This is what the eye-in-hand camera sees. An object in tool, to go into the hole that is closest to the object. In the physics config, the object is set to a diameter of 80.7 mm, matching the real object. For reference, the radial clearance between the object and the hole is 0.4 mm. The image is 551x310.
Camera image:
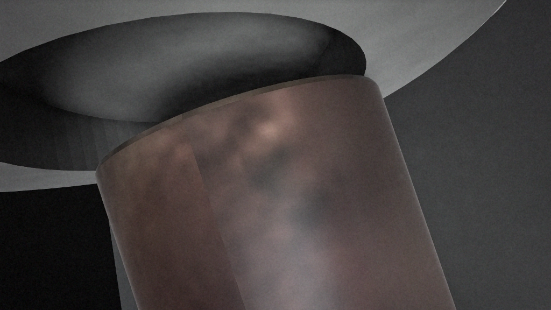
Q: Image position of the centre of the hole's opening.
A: (213, 129)
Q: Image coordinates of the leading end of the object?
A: (249, 141)
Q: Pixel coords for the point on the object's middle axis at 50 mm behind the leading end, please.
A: (301, 293)
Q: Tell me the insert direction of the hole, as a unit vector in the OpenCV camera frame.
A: [-0.27, -0.96, 0.10]
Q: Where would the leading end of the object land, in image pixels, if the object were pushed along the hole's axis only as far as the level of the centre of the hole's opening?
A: (247, 131)
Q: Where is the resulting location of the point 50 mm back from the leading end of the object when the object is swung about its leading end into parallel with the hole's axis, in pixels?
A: (292, 296)
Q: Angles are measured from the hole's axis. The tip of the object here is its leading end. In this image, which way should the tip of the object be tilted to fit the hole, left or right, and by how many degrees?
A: Right, 3 degrees
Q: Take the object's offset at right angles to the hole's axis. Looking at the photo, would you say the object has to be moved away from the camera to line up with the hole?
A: No
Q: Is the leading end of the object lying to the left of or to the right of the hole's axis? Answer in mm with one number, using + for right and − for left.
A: 10
